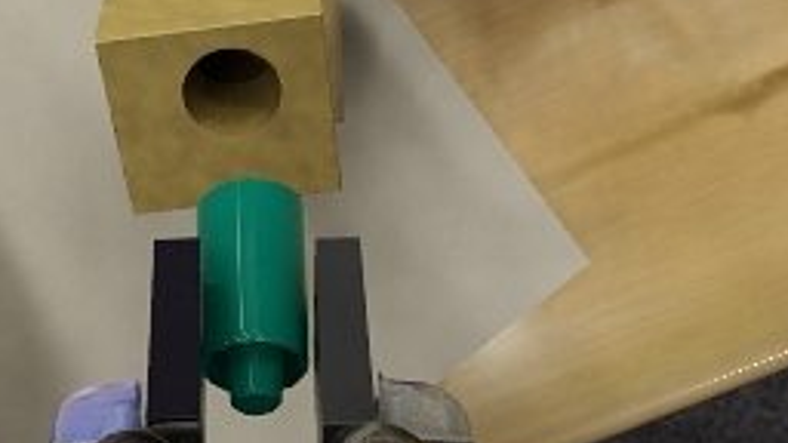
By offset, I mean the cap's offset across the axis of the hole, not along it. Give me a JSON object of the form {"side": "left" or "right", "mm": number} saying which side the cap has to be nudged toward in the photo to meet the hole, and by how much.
{"side": "left", "mm": 3.1}
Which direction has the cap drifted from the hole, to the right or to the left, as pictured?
It has drifted to the right.
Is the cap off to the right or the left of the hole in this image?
The right
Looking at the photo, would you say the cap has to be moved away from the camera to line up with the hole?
No
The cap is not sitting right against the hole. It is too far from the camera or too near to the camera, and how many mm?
Too far from the camera, by 3.9 mm.
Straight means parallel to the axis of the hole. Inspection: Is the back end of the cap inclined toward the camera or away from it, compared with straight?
The back end is inclined 17° away from the camera.
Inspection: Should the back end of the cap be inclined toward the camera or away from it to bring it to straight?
The back end should be inclined 17° toward the camera.
